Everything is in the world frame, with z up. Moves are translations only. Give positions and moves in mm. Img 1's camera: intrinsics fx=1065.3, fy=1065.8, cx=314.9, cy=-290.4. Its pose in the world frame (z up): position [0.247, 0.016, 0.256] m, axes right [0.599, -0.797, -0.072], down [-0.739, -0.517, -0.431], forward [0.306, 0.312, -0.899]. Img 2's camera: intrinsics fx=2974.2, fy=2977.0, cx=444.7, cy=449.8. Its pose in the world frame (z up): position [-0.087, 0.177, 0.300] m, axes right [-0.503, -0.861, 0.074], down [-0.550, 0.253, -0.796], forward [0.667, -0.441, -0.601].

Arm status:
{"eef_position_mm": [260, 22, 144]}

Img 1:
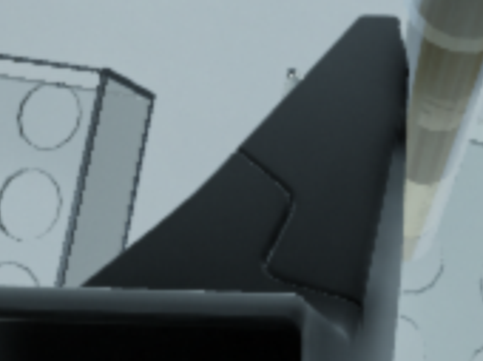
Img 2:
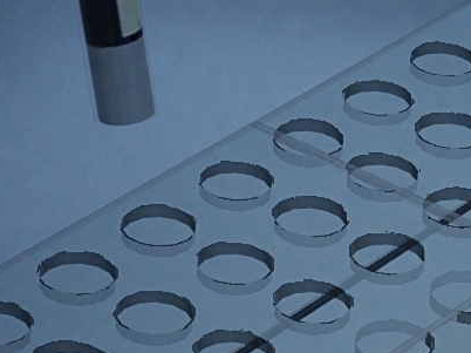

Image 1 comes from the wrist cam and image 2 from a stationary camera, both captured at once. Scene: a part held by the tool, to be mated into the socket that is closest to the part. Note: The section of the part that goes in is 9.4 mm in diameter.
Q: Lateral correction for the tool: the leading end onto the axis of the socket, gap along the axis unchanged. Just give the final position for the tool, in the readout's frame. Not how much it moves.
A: [257, 19, 144]
